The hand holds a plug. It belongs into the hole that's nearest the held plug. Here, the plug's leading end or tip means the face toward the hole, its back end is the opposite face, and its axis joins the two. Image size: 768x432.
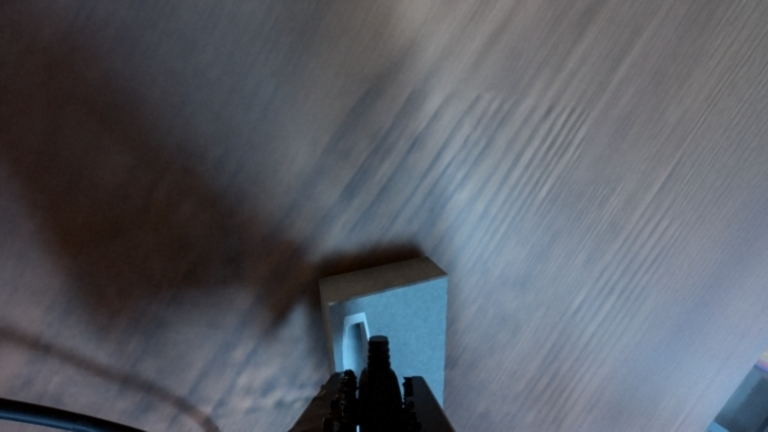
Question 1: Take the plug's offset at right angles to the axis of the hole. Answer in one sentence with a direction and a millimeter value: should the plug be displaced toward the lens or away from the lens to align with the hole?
It should be displaced 7.4 mm away from the lens.

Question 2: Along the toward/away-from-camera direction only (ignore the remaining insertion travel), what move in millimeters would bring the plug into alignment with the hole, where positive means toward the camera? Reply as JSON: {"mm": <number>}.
{"mm": -7.4}

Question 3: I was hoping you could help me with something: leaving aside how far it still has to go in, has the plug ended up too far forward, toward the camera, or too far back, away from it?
forward

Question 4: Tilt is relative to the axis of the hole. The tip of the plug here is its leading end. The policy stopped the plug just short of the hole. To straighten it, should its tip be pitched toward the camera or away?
Its tip should be pitched toward the camera.

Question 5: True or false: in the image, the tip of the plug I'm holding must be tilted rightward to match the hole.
True

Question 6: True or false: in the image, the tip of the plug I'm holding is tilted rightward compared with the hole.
False

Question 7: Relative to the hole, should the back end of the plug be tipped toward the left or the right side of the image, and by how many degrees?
Toward the left side, 5.8 degrees
